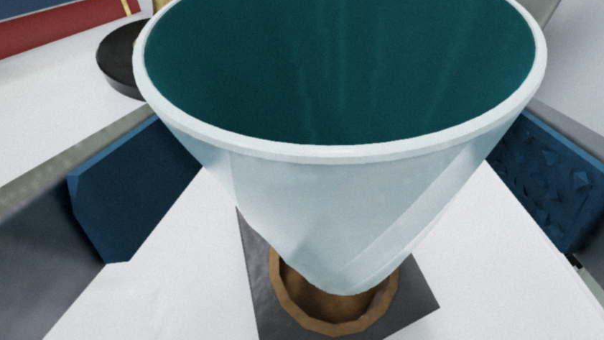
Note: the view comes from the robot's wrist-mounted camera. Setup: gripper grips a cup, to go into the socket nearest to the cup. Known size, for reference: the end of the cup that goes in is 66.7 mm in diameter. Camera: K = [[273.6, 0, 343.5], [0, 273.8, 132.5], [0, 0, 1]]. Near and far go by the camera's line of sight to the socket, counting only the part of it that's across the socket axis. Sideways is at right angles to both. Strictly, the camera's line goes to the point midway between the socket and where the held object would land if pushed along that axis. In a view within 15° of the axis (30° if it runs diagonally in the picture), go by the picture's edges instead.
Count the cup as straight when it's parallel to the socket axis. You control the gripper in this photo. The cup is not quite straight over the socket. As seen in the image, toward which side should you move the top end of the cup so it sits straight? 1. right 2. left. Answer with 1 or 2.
1

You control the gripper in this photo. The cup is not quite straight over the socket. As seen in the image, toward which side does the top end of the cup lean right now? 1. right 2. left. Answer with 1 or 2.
2

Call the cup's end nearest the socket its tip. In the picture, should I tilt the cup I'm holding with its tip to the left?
Yes

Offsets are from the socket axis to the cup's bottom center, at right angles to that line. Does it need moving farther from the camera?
No.

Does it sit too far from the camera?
Yes.

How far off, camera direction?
3 mm too far from the camera.
